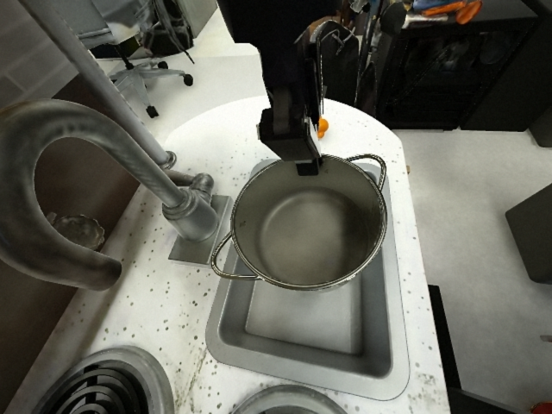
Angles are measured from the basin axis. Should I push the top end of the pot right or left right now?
Right
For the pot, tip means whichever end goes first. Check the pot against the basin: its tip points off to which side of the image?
Right
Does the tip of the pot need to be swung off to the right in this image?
No.
